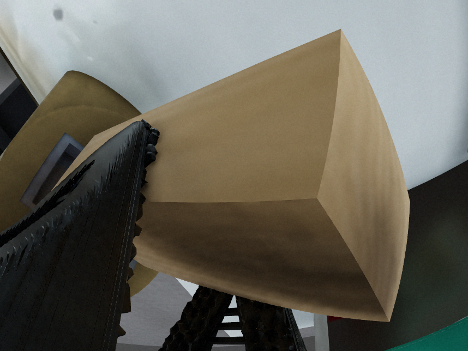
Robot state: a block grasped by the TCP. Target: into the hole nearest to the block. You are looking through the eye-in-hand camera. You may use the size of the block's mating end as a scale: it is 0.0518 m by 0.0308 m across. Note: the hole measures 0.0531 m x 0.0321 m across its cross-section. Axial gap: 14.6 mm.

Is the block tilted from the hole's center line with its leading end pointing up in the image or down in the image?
Up
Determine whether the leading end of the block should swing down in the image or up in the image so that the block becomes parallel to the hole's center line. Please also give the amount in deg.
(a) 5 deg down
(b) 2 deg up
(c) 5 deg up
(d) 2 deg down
a
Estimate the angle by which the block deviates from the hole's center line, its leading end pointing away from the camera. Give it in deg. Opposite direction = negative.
4
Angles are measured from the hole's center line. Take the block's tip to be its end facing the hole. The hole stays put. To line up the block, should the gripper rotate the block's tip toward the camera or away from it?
Rotate the tip 4° toward the camera.
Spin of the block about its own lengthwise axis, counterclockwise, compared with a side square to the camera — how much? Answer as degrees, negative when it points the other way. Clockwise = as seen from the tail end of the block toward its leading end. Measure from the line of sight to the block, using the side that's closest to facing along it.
-32
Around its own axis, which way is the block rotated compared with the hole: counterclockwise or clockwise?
Clockwise
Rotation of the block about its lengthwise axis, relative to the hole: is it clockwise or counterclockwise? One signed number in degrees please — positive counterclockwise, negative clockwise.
-4
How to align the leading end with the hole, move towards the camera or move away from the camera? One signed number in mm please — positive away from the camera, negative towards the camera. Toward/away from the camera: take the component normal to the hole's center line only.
-2
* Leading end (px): (119, 204)
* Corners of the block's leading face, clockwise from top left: (93, 135), (177, 209), (143, 266), (47, 195)
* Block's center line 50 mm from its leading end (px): (203, 208)
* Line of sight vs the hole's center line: 27 deg
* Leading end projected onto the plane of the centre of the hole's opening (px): (102, 206)
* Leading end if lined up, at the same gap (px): (115, 203)
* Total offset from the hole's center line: 2 mm
